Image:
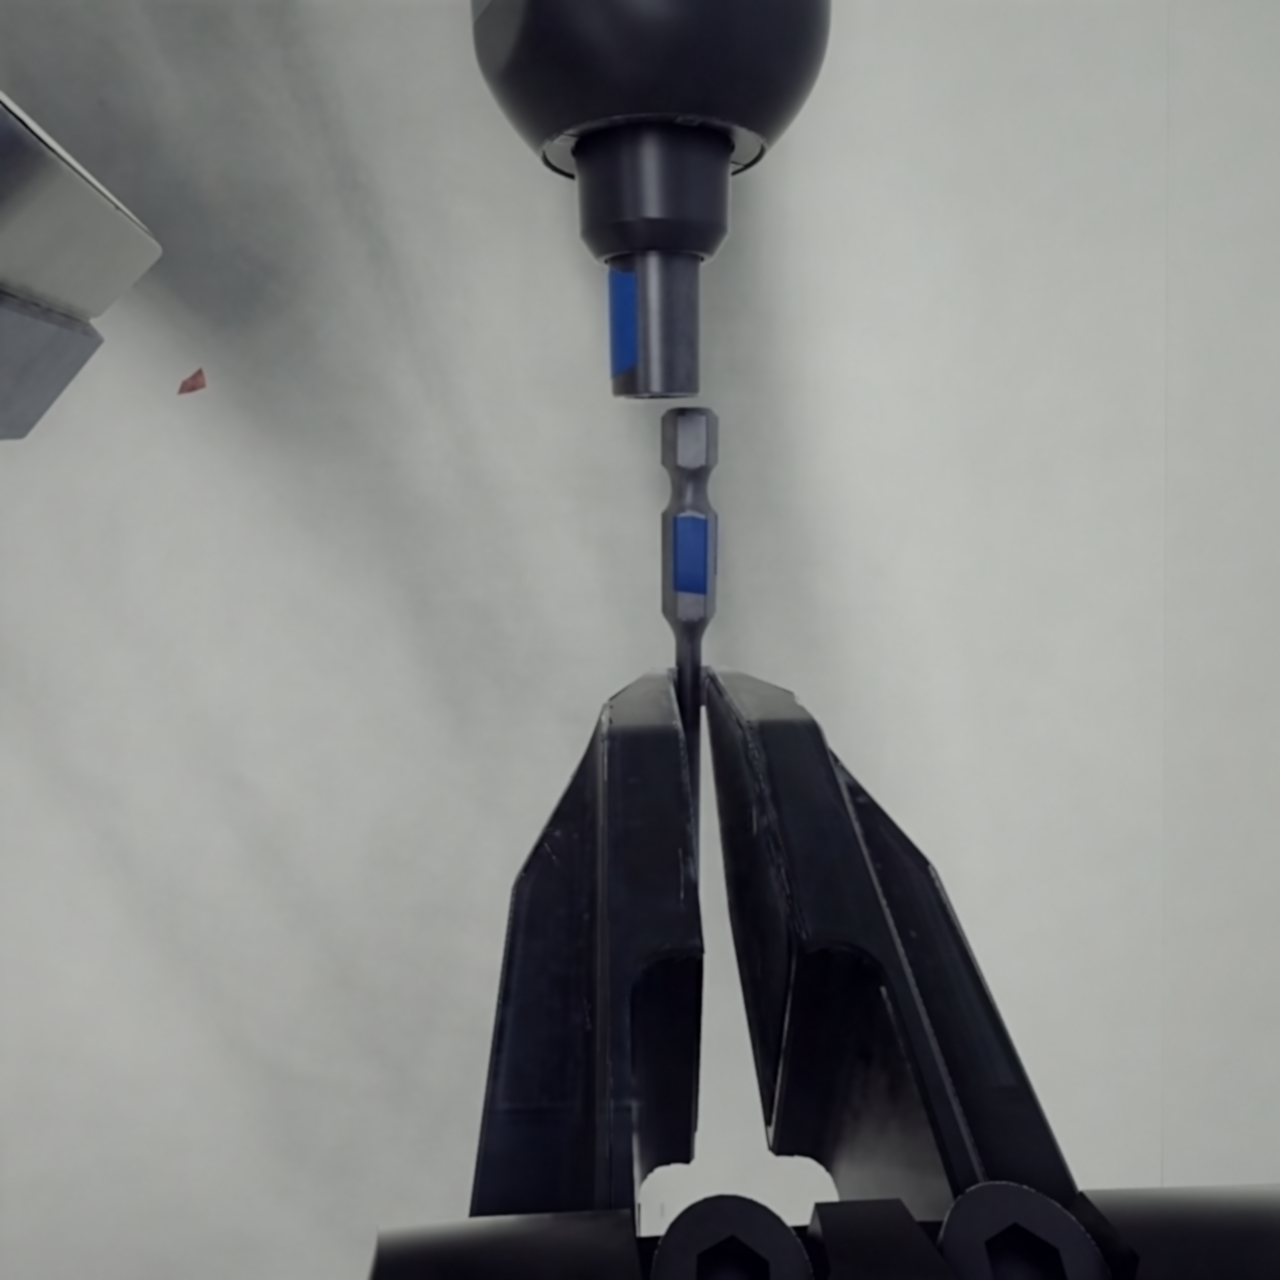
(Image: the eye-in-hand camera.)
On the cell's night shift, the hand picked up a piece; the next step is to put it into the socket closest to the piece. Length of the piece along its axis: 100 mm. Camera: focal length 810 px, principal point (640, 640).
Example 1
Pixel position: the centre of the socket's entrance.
(656, 397)
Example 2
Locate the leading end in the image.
(689, 407)
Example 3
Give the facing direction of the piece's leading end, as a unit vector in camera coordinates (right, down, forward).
[-0.01, -0.97, -0.24]
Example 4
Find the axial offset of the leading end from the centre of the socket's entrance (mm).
1.1 mm
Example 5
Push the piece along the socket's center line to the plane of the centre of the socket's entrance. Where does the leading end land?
(689, 398)
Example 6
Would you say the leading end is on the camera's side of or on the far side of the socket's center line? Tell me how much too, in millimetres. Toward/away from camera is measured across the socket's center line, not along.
Hard to tell from this view: probably between 4.0 mm to the far side and 18.0 mm to the far side. A closer look or another angle would help.
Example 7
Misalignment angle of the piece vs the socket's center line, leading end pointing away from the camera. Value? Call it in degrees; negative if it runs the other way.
1.3
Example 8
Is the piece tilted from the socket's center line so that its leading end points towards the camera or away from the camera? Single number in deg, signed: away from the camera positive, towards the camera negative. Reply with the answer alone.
1.3
